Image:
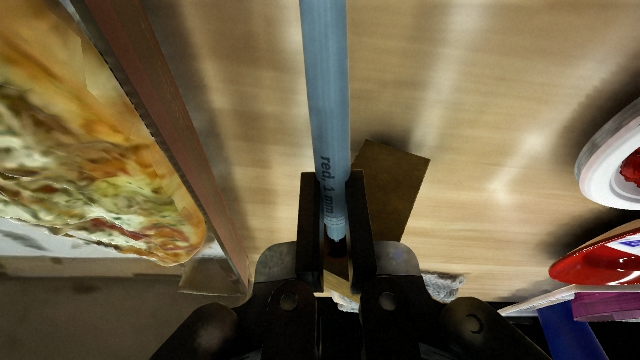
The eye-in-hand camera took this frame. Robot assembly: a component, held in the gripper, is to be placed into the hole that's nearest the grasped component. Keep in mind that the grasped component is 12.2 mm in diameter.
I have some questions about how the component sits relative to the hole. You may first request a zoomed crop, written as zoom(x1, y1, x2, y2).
zoom(280, 200, 380, 300)
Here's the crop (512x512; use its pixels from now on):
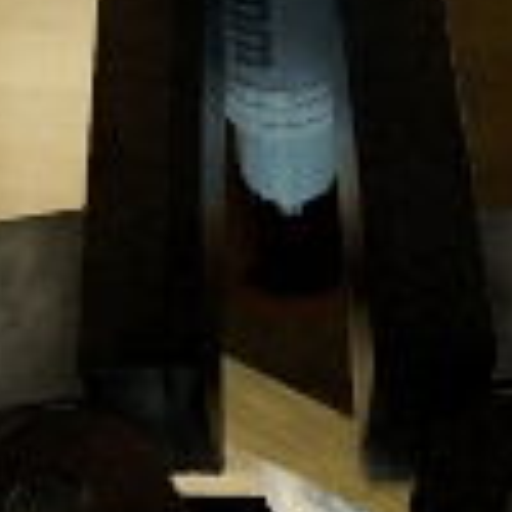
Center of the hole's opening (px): (293, 216)
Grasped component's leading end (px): (292, 207)
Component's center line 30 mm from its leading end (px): (281, 28)
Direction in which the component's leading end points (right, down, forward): [0.08, 0.63, 0.77]
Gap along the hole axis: 3 mm
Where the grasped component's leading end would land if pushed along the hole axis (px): (292, 217)
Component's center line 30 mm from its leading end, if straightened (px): (283, 59)

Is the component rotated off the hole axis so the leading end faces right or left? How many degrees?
0°

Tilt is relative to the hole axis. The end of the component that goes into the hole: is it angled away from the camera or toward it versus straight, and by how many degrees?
Toward the camera, 5°

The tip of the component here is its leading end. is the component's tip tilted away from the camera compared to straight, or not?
no

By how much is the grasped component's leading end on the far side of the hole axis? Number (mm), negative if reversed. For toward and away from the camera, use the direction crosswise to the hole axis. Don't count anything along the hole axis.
0
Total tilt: 5°
